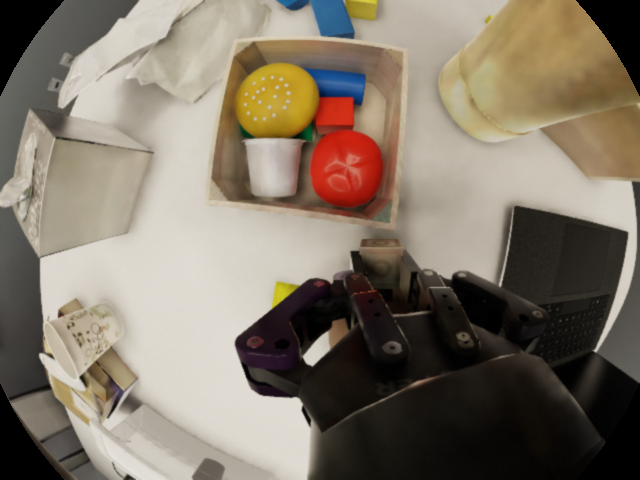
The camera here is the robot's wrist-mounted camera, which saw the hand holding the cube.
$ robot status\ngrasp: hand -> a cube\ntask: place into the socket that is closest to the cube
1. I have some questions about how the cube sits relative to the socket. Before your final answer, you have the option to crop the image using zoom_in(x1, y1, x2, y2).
zoom_in(310, 220, 410, 320)
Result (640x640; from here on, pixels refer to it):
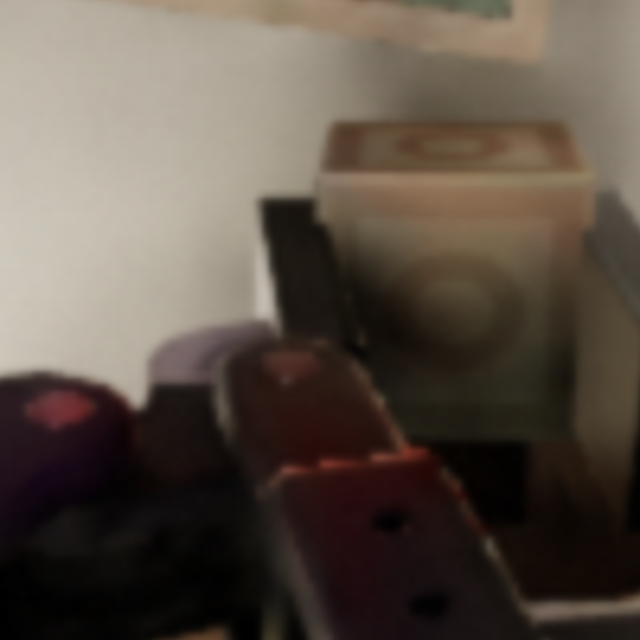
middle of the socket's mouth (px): (423, 471)
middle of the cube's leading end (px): (447, 392)
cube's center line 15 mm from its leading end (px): (450, 268)
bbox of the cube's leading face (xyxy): [314, 349, 584, 442]
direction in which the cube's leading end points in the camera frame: [0.04, 0.98, 0.19]
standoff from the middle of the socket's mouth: 6.4 mm
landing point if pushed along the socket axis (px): (445, 444)

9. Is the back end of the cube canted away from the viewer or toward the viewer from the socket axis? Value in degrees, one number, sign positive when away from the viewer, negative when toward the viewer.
-0.9

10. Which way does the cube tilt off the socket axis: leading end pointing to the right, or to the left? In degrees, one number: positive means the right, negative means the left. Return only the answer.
-0.2

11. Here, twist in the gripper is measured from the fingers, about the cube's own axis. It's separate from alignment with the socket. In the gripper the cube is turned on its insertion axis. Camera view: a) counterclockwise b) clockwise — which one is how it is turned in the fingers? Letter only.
b

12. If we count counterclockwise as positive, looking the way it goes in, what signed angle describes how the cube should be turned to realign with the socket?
6.9°

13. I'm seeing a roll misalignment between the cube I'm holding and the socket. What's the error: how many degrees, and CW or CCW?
6.9° CW

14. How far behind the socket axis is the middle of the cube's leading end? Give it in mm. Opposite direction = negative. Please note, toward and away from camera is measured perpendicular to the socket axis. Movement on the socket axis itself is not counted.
8.0

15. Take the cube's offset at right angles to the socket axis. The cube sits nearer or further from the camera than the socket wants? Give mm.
Further, 8.0 mm.
